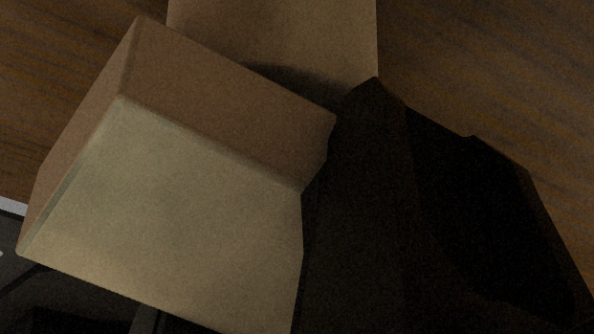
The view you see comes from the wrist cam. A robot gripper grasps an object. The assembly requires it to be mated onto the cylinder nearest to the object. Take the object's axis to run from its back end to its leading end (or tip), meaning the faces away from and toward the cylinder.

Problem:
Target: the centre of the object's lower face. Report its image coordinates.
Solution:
(296, 197)

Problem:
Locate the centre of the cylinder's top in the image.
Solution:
(267, 133)

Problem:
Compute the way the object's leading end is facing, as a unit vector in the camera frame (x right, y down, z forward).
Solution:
[0.07, -0.76, 0.65]

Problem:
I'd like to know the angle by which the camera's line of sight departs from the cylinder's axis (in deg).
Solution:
57°

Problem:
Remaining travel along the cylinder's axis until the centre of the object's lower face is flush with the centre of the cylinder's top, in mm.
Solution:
7.3 mm

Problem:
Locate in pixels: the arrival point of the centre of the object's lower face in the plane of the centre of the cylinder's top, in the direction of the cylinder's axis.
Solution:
(297, 150)

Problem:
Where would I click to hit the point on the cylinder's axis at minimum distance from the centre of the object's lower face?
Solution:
(265, 182)

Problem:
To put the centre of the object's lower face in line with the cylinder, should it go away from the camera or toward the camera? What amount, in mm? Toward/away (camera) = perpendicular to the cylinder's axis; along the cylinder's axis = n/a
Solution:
Toward, 3.9 mm

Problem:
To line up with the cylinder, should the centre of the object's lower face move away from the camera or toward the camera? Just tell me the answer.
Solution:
Toward

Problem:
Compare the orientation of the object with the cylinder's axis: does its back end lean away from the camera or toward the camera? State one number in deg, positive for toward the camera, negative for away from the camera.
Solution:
13

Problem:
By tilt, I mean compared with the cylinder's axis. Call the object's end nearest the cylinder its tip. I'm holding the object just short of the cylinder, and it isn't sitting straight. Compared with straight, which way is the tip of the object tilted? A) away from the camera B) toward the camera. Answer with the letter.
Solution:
A

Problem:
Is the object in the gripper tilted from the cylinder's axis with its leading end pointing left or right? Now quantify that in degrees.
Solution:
Right, 1°
